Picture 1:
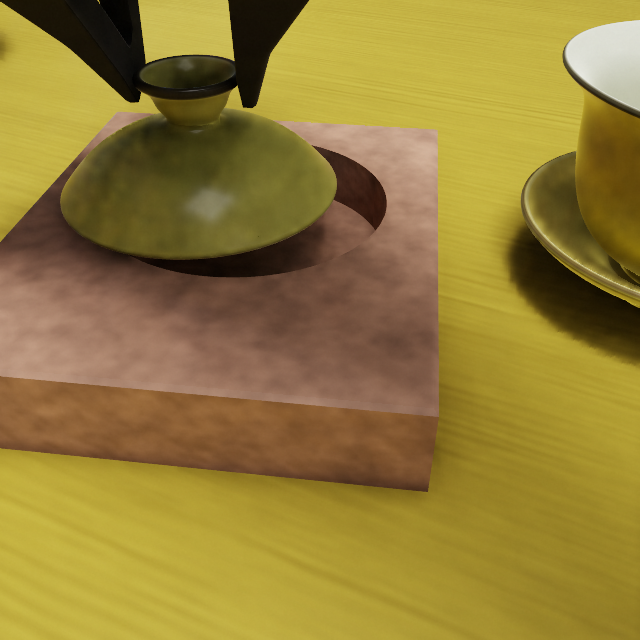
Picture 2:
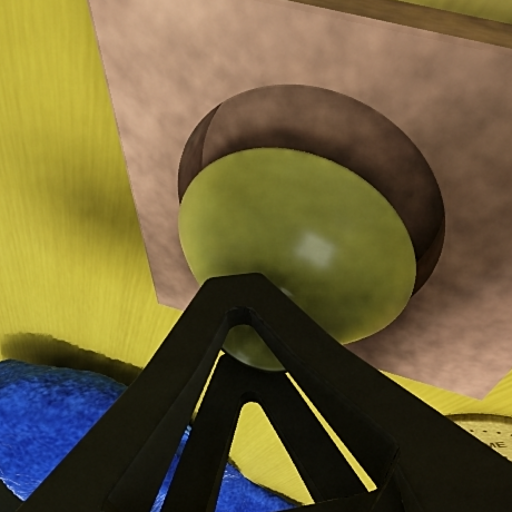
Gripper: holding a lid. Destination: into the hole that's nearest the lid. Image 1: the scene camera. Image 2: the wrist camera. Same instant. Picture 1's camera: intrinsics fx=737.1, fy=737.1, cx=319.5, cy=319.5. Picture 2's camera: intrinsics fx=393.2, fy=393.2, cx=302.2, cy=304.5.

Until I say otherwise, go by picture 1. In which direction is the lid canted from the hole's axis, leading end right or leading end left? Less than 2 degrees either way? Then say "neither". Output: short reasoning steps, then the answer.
Leading end at (201, 188)
30 mm back along its center line: (189, 82)
If it were straight, that would be at (191, 82)
The difference has a component of 1.7 px left
At about 3.94 px/mm, that's 1.7 / 3.94 = 0.4 mm
Its back end leans asin(0.4 / 30) = 1° that way, so its leading end points right
So: neither
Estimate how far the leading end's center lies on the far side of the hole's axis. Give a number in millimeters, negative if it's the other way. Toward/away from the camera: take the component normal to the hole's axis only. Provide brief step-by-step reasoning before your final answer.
Picture 1: leading end at (201, 188), hole at (244, 197)
Picture 2: leading end at (292, 263), hole at (302, 231)
Let g be the gap along the axis, d the offset away from picture 1's camera, and s the offset to the right in picture 1
s ≈ -11.6 mm
In picture 1 it looks 3.1 mm out along the axis: 0.88 g + 0.47 d + 0.01 s = 3.1
In picture 2 it looks 1.2 mm across the axis (right is positive): -0.88 d - 0.47 s = 1.2
Solving: g = 1.1 mm, d = 4.8 mm
So: 4.8
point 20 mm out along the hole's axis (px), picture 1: (239, 129)
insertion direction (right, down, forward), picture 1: [-0.01, 0.79, 0.61]
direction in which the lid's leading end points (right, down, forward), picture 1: [0.01, 0.80, 0.60]
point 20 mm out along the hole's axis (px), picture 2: (282, 275)
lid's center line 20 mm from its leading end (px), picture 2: (272, 308)
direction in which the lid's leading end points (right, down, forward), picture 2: [0.27, -0.71, 0.65]
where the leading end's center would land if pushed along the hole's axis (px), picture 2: (293, 261)
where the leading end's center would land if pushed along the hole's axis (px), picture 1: (202, 191)
